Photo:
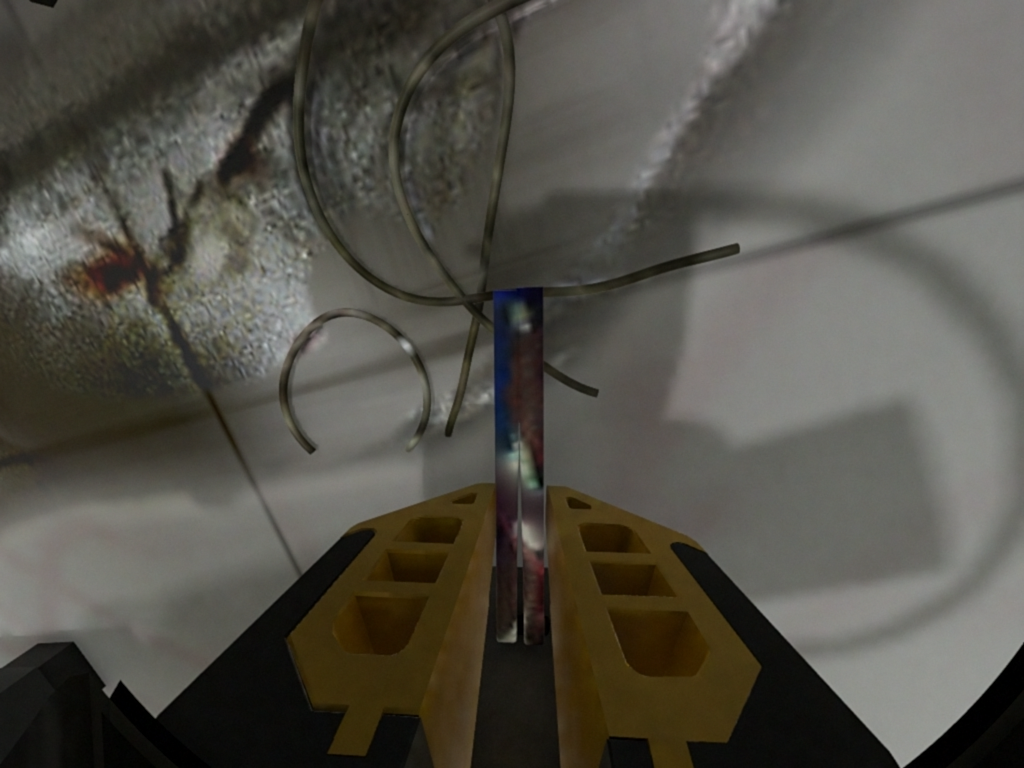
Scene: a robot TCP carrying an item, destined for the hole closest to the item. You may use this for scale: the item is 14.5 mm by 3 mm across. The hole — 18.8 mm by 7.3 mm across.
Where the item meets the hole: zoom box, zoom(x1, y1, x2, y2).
zoom(390, 470, 680, 760)
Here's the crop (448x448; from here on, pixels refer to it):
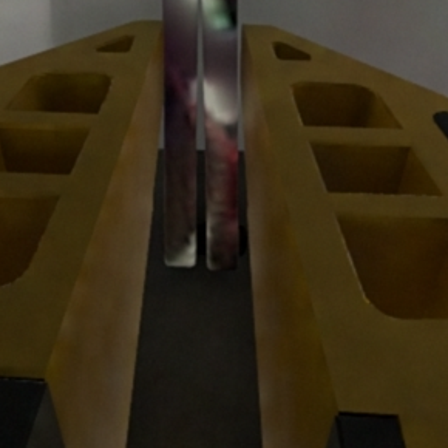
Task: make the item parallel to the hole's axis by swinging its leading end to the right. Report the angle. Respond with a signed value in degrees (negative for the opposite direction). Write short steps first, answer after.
Leading end at x=201, y=262
50 mm back along its center line: x=199, y=47
If it were straight, that would be at x=159, y=45
The difference has a component of 39.0 px to the right
At about 5.75 px/mm, that's 39.0 / 5.75 = 6.8 mm
Its tail end leans asin(6.8 / 50) = 8° that way, so its leading end points to the left
Final answer: +8
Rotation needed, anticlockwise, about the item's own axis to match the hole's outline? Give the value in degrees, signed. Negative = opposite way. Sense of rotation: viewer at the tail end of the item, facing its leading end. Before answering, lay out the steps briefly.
Across its leading end, its midline runs from x=165, y=261 to x=237, y=263
Matched to the hole, that would run from x=166, y=256 to x=237, y=269
So it's rolled about 9° anticlockwise
Final answer: -9
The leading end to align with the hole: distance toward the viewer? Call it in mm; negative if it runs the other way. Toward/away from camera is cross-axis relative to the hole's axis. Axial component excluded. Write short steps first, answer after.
Leading end at x=201, y=262, hole at x=203, y=238
Gap along the axis ≈ 3.4 mm
Pushed straight in, it lands at x=204, y=275
Its miss has a component of 35.5 px toward the viewer
Scale that way ≈ 4.45 px/mm
Offset = 35.5 / 4.45 = 8.0 mm
Final answer: -8.0
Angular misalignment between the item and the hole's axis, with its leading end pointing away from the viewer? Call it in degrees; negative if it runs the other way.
+3
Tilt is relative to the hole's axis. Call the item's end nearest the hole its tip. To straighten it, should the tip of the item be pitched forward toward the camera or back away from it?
The tip should be pitched forward toward the camera.
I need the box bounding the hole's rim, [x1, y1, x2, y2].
[160, 222, 247, 256]
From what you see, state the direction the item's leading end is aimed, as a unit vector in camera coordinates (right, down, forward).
[0.01, 0.95, 0.30]
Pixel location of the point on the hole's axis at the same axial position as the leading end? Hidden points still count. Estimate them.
x=201, y=226
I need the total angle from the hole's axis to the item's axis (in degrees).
8°
